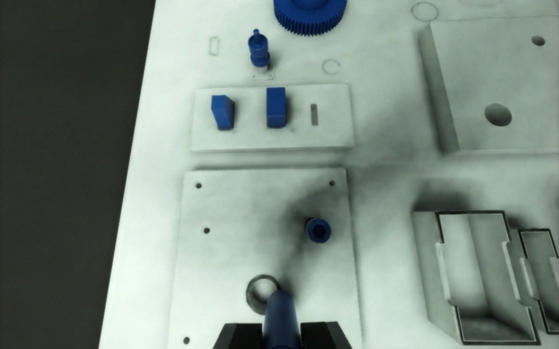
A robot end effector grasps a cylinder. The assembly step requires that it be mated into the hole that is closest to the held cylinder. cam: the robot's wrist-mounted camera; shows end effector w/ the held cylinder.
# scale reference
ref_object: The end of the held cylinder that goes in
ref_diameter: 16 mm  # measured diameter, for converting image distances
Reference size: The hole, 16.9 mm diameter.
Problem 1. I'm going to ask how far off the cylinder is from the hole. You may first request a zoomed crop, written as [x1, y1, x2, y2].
[240, 219, 370, 349]
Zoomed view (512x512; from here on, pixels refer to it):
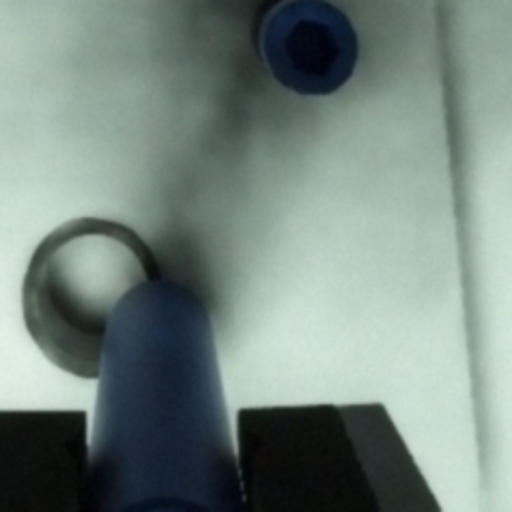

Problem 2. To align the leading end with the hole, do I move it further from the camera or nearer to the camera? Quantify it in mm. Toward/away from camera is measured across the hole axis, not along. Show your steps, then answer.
Leading end at (158, 338), hole at (93, 296)
Gap along the axis ≈ 1.2 mm
Pushed straight in, it lands at (159, 334)
Its miss has a component of 25.7 px further from the camera
Scale that way ≈ 7.45 px/mm
Offset = 25.7 / 7.45 = 3.4 mm
=> Nearer, 3.4 mm

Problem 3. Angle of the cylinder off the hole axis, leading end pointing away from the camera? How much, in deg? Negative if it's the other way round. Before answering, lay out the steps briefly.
Leading end at (158, 338)
30 mm back along its center line: (161, 471)
If it were straight, that would be at (152, 484)
The difference has a component of 13.9 px nearer to the camera
At about 10.99 px/mm, that's 13.9 / 10.99 = 1.3 mm
Its back end leans asin(1.3 / 30) = 2° that way, so its leading end points further from the camera
=> 2

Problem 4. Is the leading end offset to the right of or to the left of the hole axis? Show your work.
Leading end at (158, 338), hole at (93, 296)
Gap along the axis ≈ 1.2 mm
Pushed straight in, it lands at (159, 334)
Its miss has a component of 70.6 px to the right
Scale that way ≈ 6.67 px/mm
Offset = 70.6 / 6.67 = 10.6 mm
=> Right
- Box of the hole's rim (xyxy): [36, 234, 149, 360]
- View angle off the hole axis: 23 degrees
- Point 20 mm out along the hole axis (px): (74, 370)
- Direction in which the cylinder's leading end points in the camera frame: [0.00, 0.24, 0.97]
